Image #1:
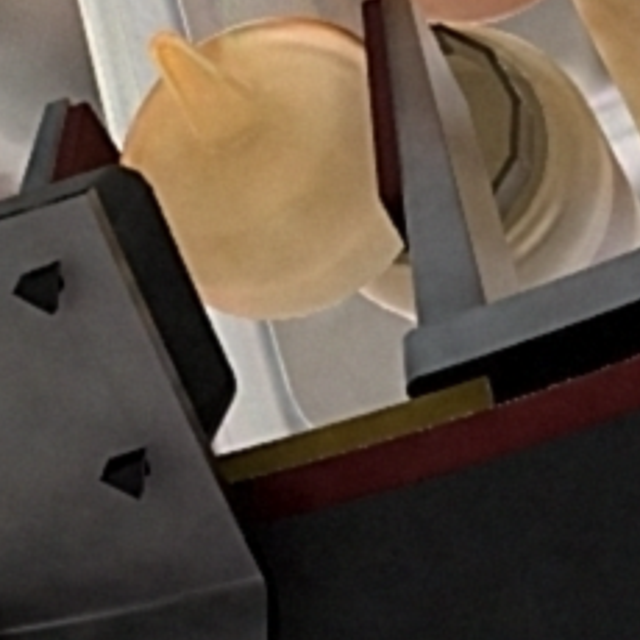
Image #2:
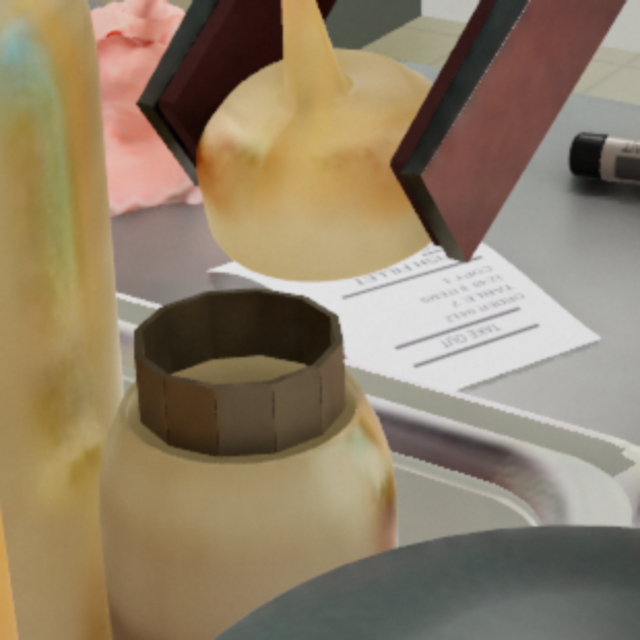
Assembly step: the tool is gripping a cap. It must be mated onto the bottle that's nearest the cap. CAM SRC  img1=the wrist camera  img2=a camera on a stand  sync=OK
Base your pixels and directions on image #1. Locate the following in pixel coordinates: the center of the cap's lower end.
[293, 186]

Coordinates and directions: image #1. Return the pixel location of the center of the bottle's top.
[407, 129]

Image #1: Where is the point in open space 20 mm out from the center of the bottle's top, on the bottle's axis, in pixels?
[373, 97]

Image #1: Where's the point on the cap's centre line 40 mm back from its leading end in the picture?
[163, 44]

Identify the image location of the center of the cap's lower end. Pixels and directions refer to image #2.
[335, 202]

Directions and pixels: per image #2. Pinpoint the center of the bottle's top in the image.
[237, 335]

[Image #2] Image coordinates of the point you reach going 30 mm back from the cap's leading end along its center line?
[307, 47]

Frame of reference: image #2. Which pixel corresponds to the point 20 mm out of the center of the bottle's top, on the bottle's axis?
[231, 229]

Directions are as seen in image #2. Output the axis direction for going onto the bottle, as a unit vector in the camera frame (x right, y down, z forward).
[0.05, 0.86, 0.50]

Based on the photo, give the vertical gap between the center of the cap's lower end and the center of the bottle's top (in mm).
24 mm

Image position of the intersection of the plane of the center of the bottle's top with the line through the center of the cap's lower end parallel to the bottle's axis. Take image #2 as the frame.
[338, 331]

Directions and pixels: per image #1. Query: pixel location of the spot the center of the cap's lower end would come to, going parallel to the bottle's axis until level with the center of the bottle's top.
[342, 217]

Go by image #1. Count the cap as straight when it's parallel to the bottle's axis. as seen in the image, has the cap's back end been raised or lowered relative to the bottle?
it's been raised.

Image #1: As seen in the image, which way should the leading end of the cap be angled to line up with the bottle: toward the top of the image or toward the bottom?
top

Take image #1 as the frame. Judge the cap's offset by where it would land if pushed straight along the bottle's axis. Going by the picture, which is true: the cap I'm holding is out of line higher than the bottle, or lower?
lower

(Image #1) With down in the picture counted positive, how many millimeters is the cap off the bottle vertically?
13 mm

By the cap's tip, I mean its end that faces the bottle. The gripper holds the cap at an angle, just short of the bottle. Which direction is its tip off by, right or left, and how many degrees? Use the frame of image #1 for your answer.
Right, 5.1 degrees

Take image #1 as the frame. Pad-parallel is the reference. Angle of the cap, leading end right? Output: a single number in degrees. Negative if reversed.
0.7

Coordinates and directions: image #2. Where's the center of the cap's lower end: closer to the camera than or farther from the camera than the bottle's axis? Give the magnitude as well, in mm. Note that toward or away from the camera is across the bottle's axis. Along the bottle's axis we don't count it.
0 mm

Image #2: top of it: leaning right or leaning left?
left

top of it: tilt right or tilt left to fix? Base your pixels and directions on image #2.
right
